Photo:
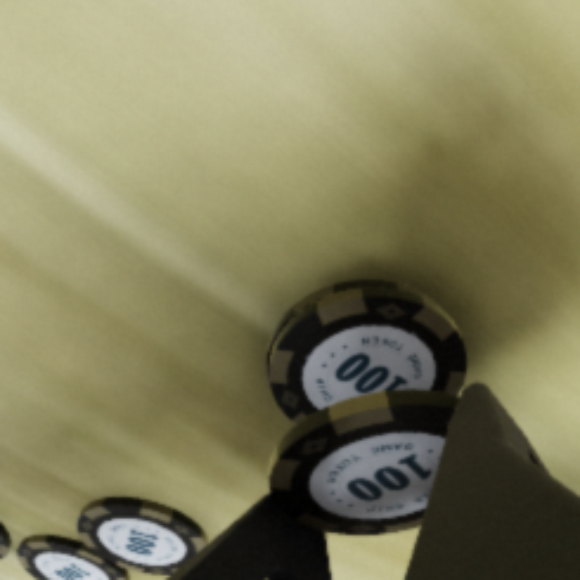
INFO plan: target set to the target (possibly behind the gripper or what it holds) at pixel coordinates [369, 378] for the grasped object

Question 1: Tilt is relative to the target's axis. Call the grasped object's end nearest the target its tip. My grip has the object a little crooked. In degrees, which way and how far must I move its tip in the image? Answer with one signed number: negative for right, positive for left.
-2°
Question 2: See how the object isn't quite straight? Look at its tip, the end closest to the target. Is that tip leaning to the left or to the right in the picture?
Left
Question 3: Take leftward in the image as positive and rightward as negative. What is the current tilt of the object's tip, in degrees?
2°
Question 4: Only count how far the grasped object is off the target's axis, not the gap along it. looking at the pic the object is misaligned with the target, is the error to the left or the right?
to the right
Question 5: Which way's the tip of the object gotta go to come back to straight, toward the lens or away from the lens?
Away
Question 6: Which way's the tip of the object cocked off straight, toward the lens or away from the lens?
Toward
